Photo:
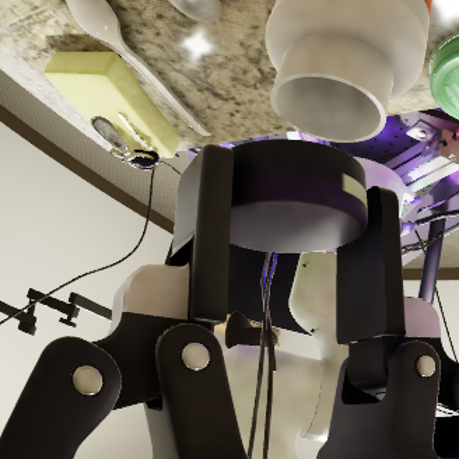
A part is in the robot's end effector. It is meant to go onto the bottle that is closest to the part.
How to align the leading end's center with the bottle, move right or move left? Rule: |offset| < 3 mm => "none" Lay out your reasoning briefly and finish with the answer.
Leading end at (286, 177), bottle at (327, 110)
Gap along the axis ≈ 25.1 mm
Pushed straight on, it lands at (309, 97)
Its miss has a component of 20.4 px left
Scale that way ≈ 3.54 px/mm
Offset = 20.4 / 3.54 = 5.8 mm
Final answer: right
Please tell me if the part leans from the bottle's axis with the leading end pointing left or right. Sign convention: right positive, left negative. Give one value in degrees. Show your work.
Leading end at (286, 177)
10 mm back along its center line: (285, 213)
If it were straight, that would be at (276, 212)
The difference has a component of 9.2 px right
At about 4.08 px/mm, that's 9.2 / 4.08 = 2.3 mm
Its tail end leans asin(2.3 / 10) = 13° that way, so its leading end points left
Final answer: -13
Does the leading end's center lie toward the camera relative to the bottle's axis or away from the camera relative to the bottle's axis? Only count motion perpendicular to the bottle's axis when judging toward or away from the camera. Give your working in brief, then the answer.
Leading end at (286, 177), bottle at (327, 110)
Gap along the axis ≈ 25.1 mm
Pushed straight on, it lands at (309, 97)
Its miss has a component of 7.8 px toward the camera
Scale that way ≈ 1.93 px/mm
Offset = 7.8 / 1.93 = 4.0 mm
Final answer: toward
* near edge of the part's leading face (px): (294, 137)
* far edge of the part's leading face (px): (280, 207)
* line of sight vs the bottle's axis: 57 degrees
